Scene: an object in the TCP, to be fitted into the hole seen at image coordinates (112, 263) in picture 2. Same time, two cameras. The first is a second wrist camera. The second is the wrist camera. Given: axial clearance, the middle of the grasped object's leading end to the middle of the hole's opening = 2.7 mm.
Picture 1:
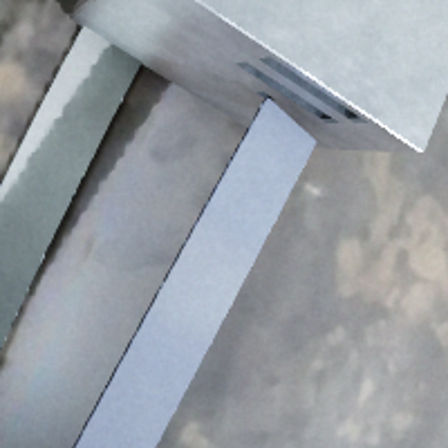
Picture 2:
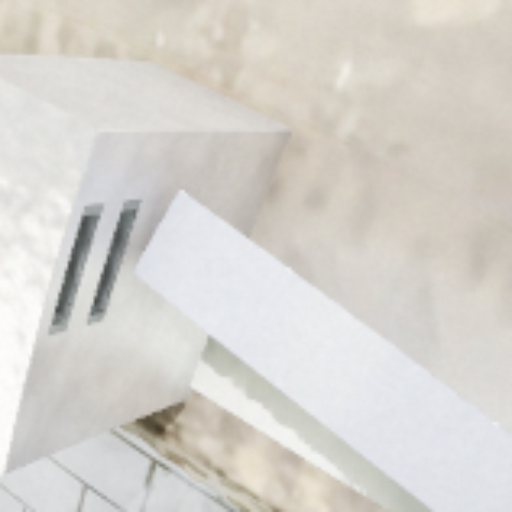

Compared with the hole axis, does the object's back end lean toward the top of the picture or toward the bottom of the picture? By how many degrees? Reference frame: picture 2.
Down, 6°

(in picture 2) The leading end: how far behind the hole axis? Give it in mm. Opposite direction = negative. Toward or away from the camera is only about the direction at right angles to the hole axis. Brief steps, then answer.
Picture 2: leading end at [156, 232], hole at [112, 263]
Picture 1: leading end at [291, 119], hole at [288, 94]
Let g be the gap along the axis, d the offset away from picture 2's camera, and s the offset downward in picture 2
s ≈ -9.9 mm
In picture 2 it looks 4.2 mm out along the axis: 0.84 g + 0.55 d + 0.02 s = 4.2
In picture 1 it looks 3.4 mm across the axis (right is positive): -0.76 d - 0.65 s = 3.4
Solving: g = 2.6 mm, d = 4.0 mm
Answer: +4.0

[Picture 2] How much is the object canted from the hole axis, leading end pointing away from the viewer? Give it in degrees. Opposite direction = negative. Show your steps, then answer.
If it were straight, the object would be seen about 58° from end-on
It's seen about 57° from end-on
Its back end leans 58 - 57 = 1° toward the viewer, so its leading end points away from the viewer
Answer: +1

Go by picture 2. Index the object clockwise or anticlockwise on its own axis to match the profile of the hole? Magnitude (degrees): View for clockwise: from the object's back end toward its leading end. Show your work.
Across its leading end, its midline runs from [134, 272] to [180, 191]
Matched to the hole, that would run from [140, 272] to [174, 190]
So it's rolled about 12° clockwise
Answer: Anticlockwise, 12°

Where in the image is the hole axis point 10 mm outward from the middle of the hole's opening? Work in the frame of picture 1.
[270, 132]

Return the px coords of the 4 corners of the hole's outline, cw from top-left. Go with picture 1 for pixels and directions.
[243, 68], [253, 66], [332, 118], [321, 118]

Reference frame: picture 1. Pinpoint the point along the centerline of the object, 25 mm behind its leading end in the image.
[243, 208]

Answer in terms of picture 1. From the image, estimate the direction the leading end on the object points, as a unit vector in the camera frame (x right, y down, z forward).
[0.44, -0.82, 0.35]

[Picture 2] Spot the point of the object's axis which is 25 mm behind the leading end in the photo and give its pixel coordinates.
[242, 297]

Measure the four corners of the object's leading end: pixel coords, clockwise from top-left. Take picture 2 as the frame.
[179, 190], [182, 191], [135, 272], [132, 272]

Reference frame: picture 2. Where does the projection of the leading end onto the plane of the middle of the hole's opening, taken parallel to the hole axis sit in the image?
[147, 226]

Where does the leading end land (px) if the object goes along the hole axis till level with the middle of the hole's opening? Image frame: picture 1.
[296, 110]

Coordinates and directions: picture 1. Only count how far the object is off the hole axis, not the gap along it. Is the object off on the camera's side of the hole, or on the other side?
the other side

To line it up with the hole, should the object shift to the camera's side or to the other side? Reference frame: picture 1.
the camera's side
